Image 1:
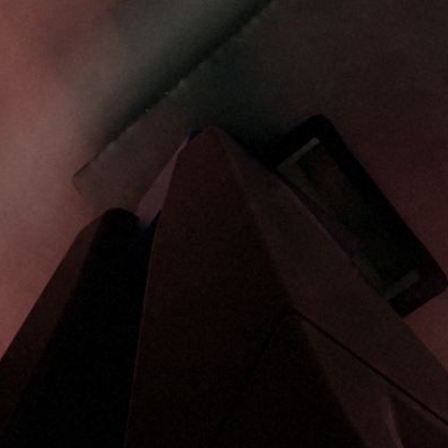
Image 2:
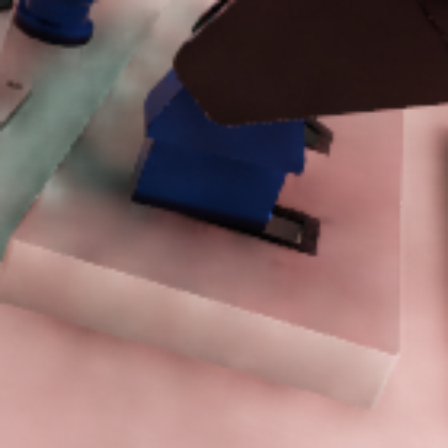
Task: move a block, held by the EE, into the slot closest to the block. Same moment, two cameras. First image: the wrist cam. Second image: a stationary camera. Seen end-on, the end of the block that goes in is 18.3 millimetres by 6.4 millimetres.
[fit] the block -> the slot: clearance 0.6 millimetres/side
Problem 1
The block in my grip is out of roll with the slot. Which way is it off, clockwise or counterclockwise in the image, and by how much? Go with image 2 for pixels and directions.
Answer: Counterclockwise, by 13°.

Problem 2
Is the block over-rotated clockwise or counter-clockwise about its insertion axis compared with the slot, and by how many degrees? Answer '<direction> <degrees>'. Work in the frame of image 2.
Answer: counter-clockwise 13

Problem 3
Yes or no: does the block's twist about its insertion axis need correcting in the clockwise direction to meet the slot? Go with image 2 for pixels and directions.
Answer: Yes

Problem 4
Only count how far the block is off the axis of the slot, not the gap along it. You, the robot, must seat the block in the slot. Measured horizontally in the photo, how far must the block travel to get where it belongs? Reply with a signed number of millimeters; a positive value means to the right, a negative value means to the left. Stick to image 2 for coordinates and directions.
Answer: +5.2 mm

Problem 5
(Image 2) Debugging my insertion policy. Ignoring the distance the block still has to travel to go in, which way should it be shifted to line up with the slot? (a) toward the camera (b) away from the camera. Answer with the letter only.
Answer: b

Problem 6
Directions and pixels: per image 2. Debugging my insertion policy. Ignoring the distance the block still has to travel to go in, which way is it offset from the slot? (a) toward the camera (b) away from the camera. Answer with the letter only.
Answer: a

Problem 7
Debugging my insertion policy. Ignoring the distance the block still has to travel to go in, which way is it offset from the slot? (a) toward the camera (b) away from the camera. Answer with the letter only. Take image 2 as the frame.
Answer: a
